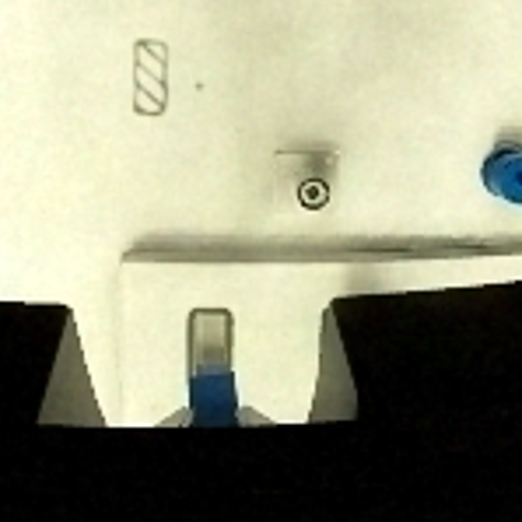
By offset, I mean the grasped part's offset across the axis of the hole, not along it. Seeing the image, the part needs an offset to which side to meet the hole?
The left
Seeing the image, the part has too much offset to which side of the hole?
The right
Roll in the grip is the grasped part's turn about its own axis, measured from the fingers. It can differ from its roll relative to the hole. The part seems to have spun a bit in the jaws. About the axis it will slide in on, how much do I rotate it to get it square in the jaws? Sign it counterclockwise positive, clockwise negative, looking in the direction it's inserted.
-6°
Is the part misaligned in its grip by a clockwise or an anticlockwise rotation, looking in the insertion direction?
Anticlockwise
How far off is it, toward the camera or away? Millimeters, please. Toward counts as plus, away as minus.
+4.4 mm
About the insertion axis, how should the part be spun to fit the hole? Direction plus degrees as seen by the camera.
CW 8°
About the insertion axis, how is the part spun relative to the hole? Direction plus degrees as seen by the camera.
CCW 8°
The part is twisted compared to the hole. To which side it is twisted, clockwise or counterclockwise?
Counterclockwise
